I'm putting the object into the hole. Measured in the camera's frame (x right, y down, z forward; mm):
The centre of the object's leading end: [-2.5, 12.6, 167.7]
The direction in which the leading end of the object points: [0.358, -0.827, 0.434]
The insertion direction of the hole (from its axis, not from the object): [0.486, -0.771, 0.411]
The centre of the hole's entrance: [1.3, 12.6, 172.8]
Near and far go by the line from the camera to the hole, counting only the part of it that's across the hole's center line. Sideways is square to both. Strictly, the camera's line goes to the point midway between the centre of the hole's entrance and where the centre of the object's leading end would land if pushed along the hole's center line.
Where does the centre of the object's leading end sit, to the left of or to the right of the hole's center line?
Left

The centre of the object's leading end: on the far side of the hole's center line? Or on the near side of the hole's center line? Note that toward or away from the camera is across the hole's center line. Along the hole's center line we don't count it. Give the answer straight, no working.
Near side

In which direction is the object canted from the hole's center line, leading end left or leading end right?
Left
